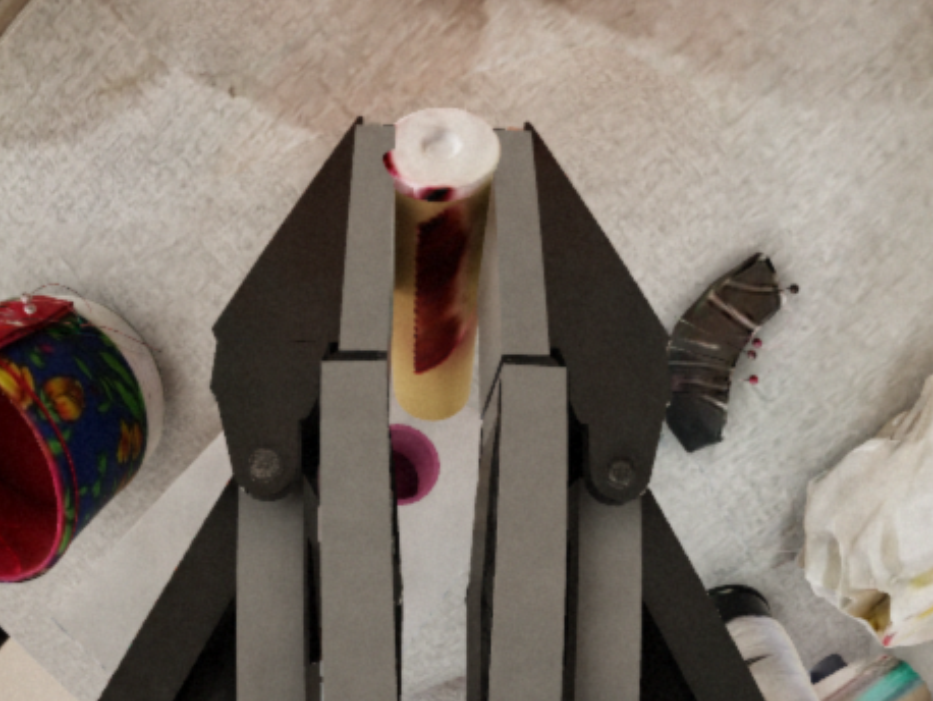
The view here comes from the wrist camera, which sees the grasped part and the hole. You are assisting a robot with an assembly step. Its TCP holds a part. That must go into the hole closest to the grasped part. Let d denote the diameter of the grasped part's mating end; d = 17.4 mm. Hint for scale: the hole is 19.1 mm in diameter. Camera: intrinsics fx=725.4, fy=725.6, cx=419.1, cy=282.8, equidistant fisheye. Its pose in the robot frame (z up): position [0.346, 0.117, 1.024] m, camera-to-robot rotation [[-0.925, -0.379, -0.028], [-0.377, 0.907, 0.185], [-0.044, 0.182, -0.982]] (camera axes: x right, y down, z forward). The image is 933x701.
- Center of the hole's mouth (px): (398,464)
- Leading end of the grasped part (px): (432,387)
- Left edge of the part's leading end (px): (393,388)
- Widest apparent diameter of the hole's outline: 72 px
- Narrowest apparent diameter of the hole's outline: 68 px
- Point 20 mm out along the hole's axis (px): (415,441)
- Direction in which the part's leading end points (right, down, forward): [0.00, 0.61, 0.79]
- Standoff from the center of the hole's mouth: 35 mm
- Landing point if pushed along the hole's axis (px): (400,435)
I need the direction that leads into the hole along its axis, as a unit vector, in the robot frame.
[0.00, 0.69, -0.73]
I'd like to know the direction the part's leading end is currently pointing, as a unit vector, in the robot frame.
[-0.25, 0.70, -0.67]
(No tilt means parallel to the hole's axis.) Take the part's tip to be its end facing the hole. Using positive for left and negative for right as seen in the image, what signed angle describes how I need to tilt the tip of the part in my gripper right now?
13°
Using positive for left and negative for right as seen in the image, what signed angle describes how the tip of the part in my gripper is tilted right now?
-13°
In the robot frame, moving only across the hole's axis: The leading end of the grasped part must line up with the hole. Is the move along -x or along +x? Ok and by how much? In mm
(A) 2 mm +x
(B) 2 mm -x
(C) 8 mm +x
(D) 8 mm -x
B
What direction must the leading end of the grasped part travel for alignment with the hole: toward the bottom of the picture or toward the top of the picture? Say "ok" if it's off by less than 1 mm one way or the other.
Down
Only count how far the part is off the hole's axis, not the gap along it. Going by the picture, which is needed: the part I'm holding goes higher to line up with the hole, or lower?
lower
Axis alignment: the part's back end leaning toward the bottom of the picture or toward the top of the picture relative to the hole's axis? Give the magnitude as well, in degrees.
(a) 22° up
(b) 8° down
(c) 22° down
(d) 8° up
d
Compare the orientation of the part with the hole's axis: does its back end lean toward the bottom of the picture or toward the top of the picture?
Up
